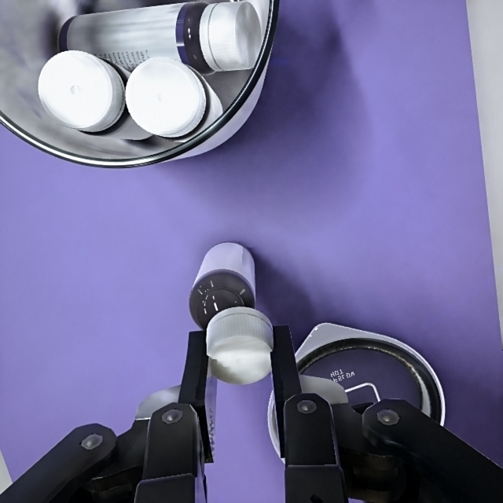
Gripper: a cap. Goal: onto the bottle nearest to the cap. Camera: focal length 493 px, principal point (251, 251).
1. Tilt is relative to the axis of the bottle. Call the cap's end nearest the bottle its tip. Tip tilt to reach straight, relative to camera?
20° away from the camera.
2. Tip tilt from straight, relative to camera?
20° toward the camera.
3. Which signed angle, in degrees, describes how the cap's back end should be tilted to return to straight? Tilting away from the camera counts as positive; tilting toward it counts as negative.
-20°
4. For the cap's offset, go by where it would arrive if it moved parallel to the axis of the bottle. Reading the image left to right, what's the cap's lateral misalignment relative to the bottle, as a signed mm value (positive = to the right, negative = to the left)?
+7 mm
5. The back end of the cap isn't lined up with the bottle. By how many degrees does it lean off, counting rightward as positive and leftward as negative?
+4°
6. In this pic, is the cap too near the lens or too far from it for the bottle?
Too far
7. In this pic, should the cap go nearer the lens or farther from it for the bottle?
Nearer
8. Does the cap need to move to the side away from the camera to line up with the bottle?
No
